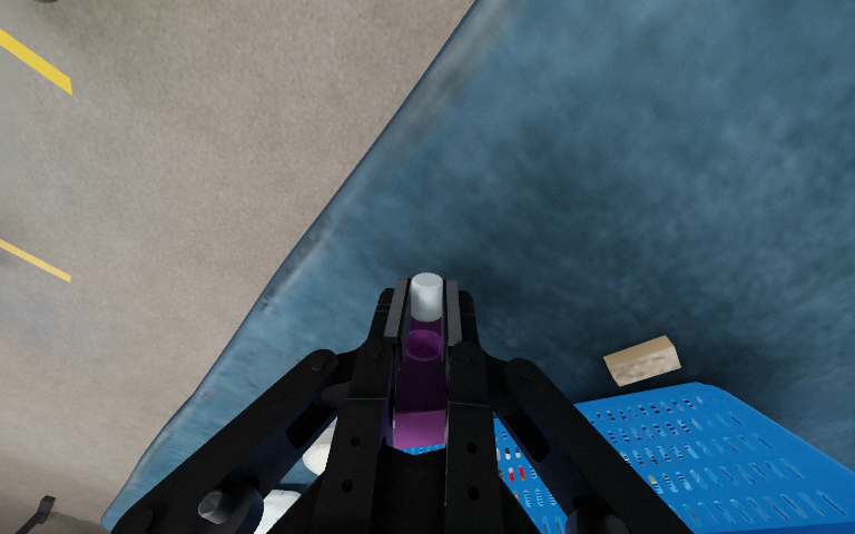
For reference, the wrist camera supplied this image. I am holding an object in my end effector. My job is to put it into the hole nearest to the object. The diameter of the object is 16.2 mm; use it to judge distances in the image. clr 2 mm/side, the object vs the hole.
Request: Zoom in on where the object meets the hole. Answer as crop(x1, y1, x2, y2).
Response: crop(360, 230, 500, 370)
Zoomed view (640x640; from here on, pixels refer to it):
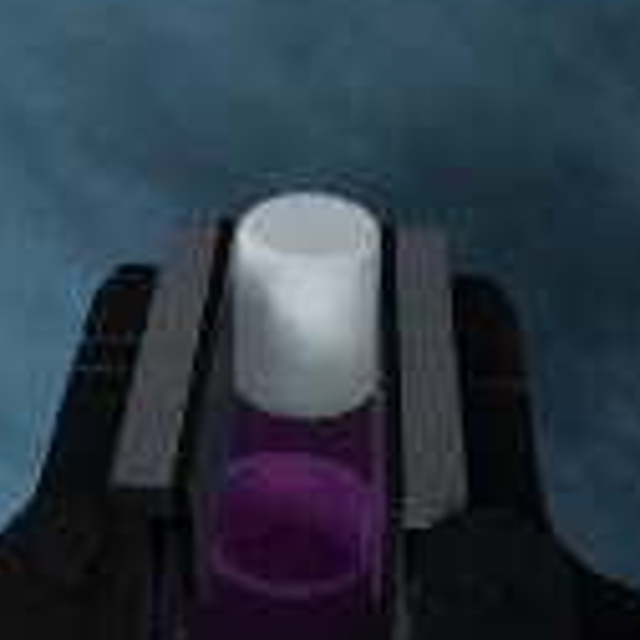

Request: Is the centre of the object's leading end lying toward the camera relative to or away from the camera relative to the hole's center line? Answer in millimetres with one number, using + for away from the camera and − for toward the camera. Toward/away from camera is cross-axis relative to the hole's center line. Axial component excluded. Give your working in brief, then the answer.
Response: Leading end at (304, 371), hole at (290, 519)
Gap along the axis ≈ 24.9 mm
Pushed straight in, it lands at (291, 535)
Its miss has a component of 15.7 px toward the camera
Scale that way ≈ 6.18 px/mm
Offset = 15.7 / 6.18 = 2.5 mm
=> -2.5

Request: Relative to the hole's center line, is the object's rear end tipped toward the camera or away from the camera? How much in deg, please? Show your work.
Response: If it were straight, the object would be seen about 51° from end-on
It's seen about 52° from end-on
Its rear end leans 52 - 51 = 1° away from the camera, so its leading end points toward the camera
=> Away, 1 degree

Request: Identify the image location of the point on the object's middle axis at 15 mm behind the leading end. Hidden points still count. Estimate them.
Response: (309, 255)

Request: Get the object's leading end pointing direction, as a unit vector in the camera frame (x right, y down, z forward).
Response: [-0.04, 0.88, 0.48]

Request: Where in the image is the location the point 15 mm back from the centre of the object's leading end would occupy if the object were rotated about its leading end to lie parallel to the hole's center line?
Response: (313, 257)
